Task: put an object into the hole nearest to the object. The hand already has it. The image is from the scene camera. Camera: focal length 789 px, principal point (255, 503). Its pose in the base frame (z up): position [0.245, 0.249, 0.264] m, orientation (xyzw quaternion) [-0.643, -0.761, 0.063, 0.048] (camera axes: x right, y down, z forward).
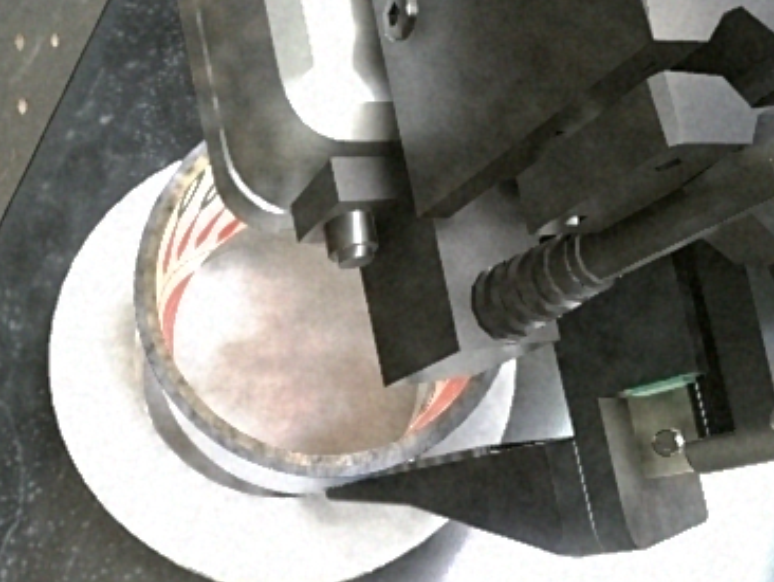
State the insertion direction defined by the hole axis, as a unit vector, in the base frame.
[0.00, 0.00, -1.00]
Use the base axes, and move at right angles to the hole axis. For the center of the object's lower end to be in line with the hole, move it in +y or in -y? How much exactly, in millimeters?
6.5 mm -y
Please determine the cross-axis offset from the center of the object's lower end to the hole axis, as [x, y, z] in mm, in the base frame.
[1.2, -6.5, 0.0]
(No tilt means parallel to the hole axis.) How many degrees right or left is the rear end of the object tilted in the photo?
3° right.
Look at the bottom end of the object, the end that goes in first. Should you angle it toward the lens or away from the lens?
toward
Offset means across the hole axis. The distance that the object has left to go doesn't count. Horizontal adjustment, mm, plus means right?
-6.6 mm
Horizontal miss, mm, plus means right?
6.6 mm
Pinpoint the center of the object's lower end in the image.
(306, 343)
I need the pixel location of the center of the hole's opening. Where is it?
(282, 351)
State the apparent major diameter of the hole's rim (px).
297
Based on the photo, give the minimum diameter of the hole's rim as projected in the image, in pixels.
283
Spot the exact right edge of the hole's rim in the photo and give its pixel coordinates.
(430, 367)
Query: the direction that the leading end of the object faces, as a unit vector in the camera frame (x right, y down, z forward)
[-0.03, 0.06, 1.00]
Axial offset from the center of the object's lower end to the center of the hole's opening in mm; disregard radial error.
5.4 mm
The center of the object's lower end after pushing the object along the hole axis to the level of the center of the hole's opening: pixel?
(305, 350)
